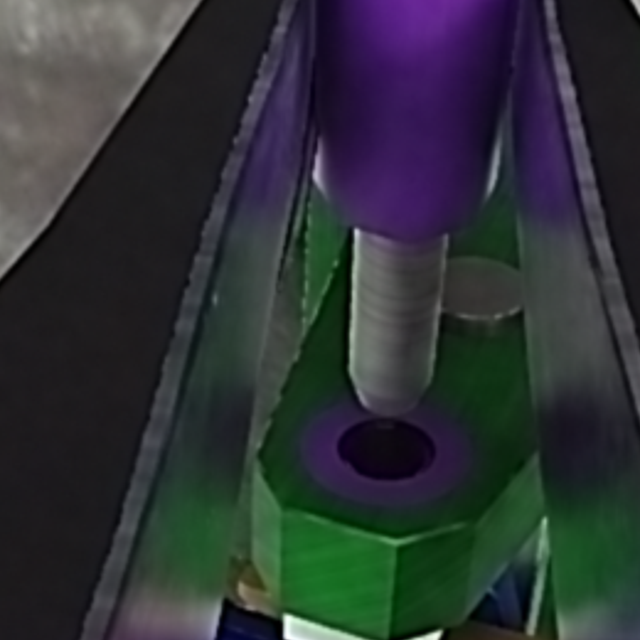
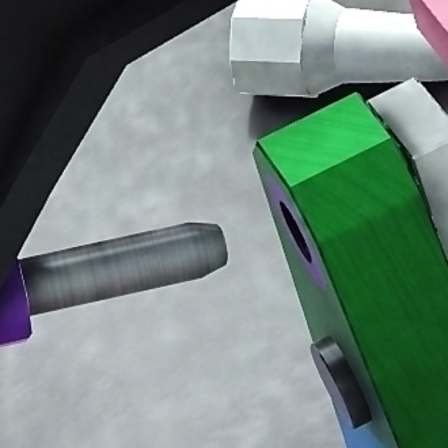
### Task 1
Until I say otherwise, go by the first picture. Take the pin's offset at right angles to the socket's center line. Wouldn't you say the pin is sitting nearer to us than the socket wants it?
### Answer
Yes
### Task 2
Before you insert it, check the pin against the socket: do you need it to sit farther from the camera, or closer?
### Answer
Farther
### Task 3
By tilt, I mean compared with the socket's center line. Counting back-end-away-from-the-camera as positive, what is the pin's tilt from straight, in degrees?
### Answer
-16 degrees
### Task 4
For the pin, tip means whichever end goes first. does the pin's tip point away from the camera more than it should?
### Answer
yes
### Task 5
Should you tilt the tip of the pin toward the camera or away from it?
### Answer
toward
